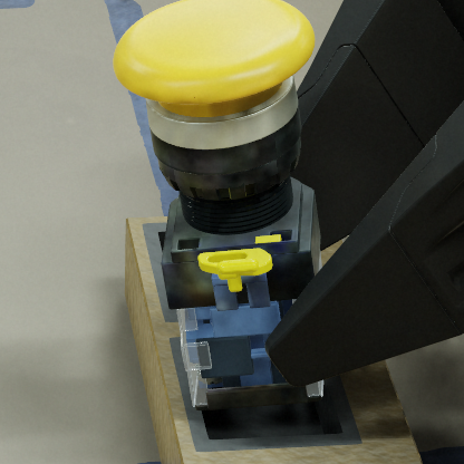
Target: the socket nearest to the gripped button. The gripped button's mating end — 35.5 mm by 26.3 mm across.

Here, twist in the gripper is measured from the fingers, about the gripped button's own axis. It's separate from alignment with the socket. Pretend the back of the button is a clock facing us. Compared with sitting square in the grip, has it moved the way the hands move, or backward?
It has moved the way the hands move, 19°.
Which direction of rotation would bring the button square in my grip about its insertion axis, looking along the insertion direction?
Counterclockwise
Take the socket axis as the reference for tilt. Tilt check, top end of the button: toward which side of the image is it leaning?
Left
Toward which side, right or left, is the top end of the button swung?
left
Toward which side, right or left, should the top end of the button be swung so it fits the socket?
right
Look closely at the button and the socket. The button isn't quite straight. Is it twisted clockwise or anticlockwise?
clockwise
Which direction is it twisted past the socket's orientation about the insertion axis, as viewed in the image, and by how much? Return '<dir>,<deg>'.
clockwise,11
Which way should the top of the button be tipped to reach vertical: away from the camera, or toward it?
away
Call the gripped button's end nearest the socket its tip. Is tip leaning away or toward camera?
away
